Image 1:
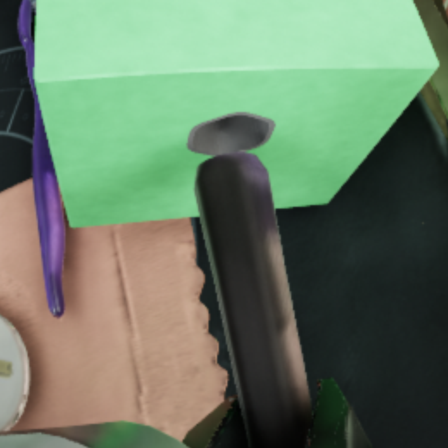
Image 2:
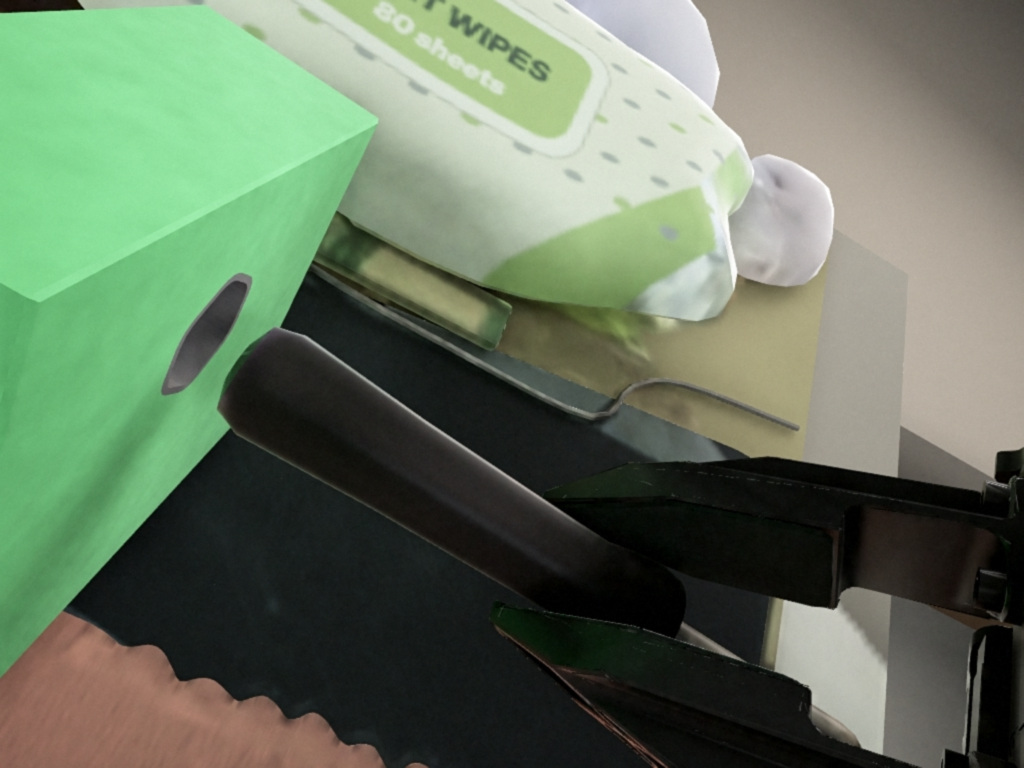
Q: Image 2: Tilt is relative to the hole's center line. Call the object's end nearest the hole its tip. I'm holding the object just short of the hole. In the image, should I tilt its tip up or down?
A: Down

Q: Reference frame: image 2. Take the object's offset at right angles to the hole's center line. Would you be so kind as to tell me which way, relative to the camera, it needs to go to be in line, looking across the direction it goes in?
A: Away from the camera

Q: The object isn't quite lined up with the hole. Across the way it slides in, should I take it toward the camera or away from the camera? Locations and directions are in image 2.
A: away

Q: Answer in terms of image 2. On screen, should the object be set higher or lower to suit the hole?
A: higher

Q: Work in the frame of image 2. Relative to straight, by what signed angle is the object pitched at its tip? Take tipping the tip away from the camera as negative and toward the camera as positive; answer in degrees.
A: +4°

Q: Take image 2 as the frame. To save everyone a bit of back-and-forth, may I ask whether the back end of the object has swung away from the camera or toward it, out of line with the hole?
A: Away

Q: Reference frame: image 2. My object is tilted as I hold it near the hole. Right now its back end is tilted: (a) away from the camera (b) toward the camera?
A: a
